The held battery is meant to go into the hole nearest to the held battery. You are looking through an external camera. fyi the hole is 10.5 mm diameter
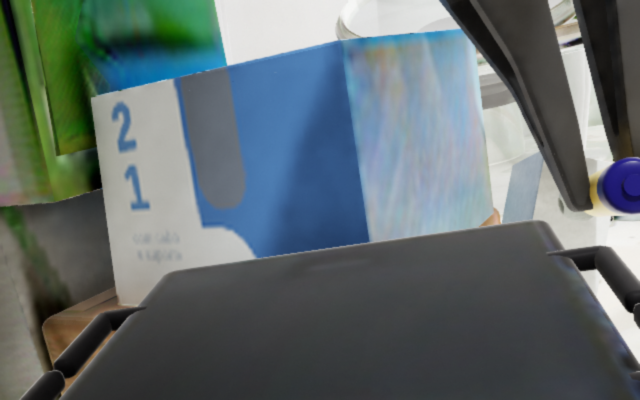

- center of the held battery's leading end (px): (598, 195)
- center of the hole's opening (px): (578, 201)
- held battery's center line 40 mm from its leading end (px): (633, 186)
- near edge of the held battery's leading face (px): (576, 200)
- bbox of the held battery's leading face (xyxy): [575, 174, 622, 216]
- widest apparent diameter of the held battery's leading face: 46 px
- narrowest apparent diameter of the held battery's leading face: 43 px
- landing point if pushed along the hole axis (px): (566, 203)

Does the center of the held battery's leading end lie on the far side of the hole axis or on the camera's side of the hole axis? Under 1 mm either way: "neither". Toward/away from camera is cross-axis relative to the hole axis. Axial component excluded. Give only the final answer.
camera's side

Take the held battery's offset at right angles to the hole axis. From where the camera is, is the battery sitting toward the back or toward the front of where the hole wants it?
front

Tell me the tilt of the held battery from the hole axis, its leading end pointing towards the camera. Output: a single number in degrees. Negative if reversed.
-15

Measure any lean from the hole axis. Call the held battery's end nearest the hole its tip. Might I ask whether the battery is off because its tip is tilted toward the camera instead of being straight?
No
